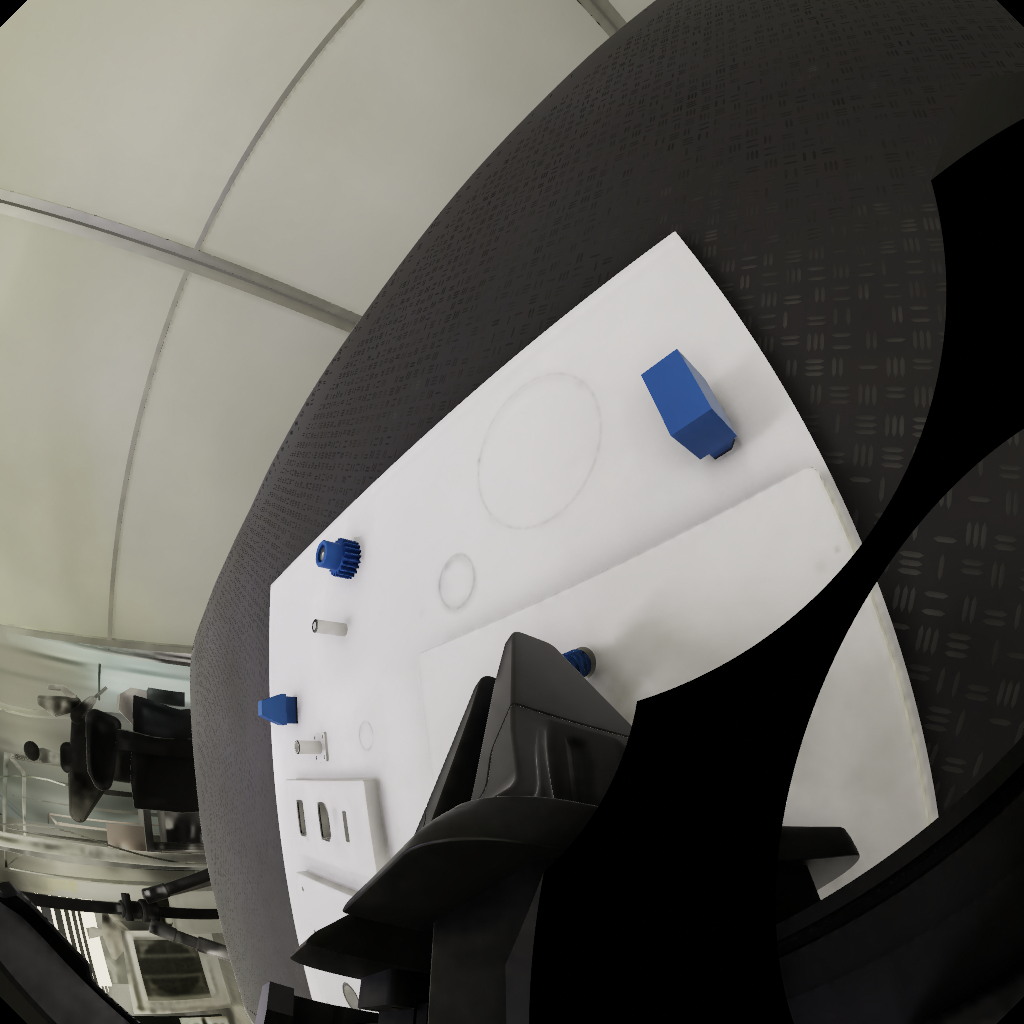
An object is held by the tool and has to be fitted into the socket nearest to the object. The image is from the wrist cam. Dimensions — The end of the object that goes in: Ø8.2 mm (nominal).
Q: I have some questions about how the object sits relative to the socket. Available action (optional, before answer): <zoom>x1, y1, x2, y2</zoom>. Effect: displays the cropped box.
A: <zoom>530, 600, 630, 700</zoom>
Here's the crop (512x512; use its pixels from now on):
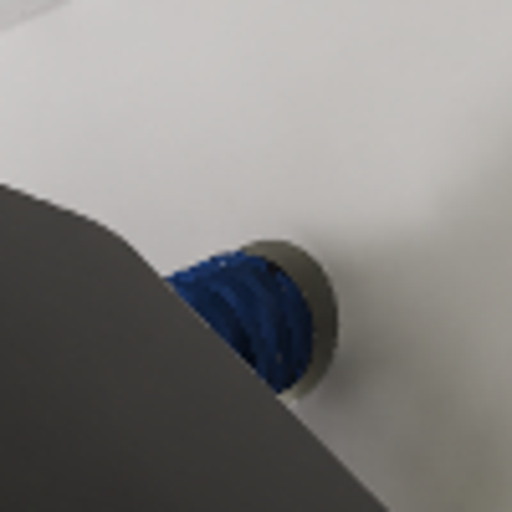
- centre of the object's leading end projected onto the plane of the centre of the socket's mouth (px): (265, 325)
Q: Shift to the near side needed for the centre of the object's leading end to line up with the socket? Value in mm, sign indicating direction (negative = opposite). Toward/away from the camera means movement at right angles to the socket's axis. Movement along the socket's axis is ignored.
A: 0
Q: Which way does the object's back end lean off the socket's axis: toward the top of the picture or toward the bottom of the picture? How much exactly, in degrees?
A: down, 14°
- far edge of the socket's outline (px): (199, 323)
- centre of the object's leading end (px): (246, 324)
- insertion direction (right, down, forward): [0.70, 0.24, 0.67]
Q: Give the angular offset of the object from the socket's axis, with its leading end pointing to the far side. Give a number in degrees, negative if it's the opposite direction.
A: 7
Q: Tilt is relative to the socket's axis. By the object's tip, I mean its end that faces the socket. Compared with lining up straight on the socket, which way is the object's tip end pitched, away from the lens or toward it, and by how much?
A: Away from the lens, 7°
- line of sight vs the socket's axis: 37°
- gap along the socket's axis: 2 mm
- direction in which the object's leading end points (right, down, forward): [0.60, 0.02, 0.80]
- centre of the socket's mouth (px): (266, 324)
